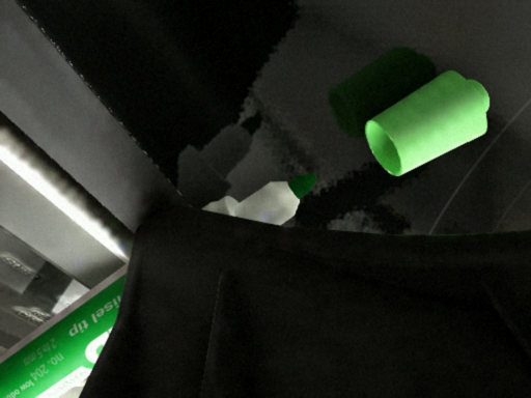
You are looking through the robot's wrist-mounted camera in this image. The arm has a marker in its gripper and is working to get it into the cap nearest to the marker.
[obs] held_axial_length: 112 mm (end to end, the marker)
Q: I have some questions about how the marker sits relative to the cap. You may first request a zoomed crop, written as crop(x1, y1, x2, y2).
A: crop(210, 0, 520, 310)
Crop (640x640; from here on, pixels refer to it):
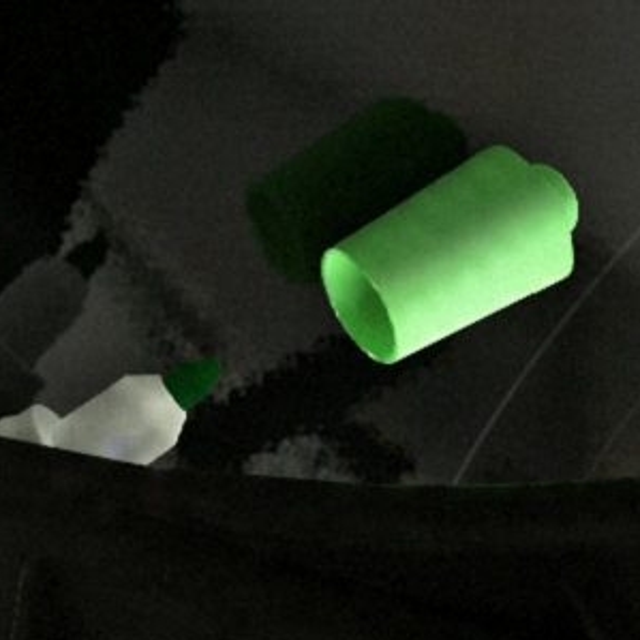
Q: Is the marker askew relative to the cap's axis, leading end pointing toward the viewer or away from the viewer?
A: toward
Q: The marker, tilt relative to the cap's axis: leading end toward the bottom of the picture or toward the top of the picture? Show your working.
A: Leading end at [218, 362]
10 mm back along its center line: [142, 415]
If it were straight, that would be at [137, 408]
The difference has a component of 8.7 px toward the bottom of the picture
At about 9.34 px/mm, that's 8.7 / 9.34 = 0.9 mm
Its back end leans asin(0.9 / 10) = 5° that way, so its leading end points toward the top of the picture
So: up
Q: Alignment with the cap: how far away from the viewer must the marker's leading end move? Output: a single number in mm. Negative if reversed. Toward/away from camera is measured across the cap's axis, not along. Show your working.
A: Leading end at [218, 362], cap at [358, 307]
Gap along the axis ≈ 20.4 mm
Pushed straight in, it lands at [380, 271]
Its miss has a component of 36.6 px toward the viewer
Scale that way ≈ 3.49 px/mm
Offset = 36.6 / 3.49 = 10.5 mm
So: +10.5
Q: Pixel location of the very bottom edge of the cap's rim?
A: [388, 358]
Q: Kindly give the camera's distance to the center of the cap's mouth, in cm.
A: 11.2 cm
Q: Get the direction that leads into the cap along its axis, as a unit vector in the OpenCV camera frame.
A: [0.87, -0.49, 0.09]
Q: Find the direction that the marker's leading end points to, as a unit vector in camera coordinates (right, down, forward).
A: [0.80, -0.57, -0.18]
